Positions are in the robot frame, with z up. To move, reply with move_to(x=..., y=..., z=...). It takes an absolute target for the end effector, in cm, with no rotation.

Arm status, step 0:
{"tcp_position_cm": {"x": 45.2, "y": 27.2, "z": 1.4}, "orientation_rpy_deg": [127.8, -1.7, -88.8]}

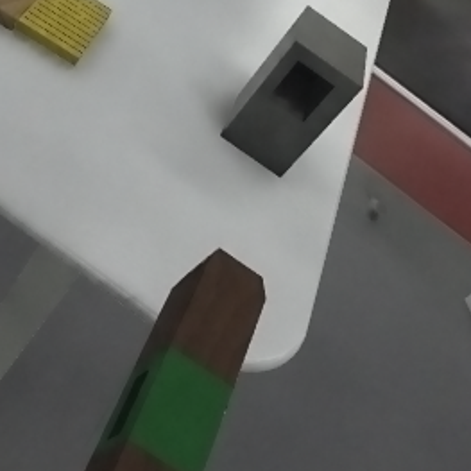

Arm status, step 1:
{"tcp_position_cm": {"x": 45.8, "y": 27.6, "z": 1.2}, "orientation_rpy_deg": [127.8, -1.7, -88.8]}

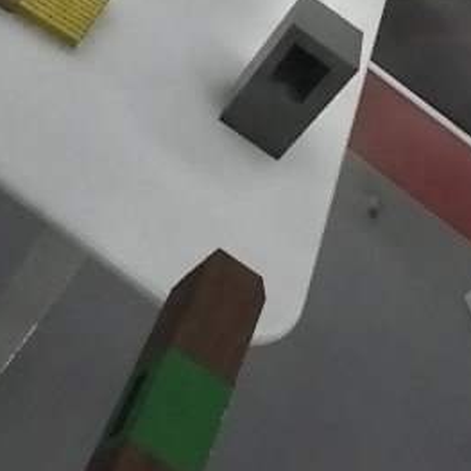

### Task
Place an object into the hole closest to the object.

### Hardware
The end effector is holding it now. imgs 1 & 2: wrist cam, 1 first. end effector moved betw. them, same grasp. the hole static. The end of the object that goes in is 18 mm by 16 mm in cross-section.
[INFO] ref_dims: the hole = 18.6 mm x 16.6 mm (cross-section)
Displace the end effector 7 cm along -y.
move_to(x=45.8, y=20.6, z=1.2)
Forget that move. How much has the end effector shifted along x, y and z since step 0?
{"x": 0.6, "y": 0.4, "z": -0.2}
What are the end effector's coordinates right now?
{"x": 45.8, "y": 27.6, "z": 1.2}
